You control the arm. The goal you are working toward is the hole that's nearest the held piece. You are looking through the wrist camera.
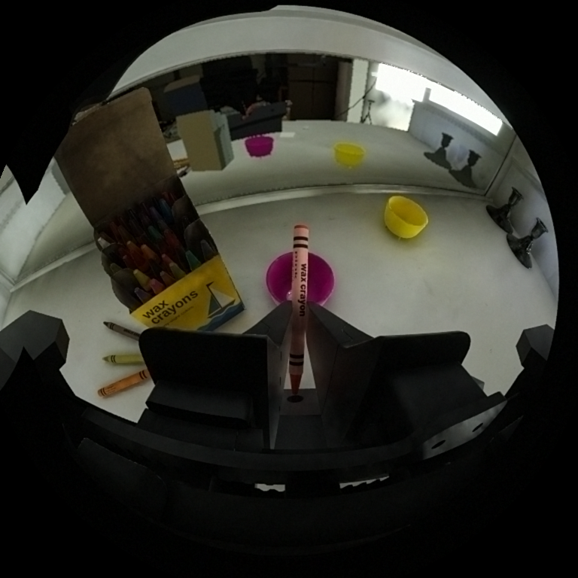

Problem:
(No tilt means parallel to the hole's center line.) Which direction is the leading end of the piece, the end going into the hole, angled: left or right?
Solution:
left
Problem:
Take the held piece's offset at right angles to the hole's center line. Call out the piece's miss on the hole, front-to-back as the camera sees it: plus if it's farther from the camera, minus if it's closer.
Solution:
+4 mm
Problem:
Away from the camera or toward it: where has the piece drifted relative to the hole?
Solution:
Away from it
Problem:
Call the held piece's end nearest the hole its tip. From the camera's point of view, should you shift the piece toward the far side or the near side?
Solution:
The near side
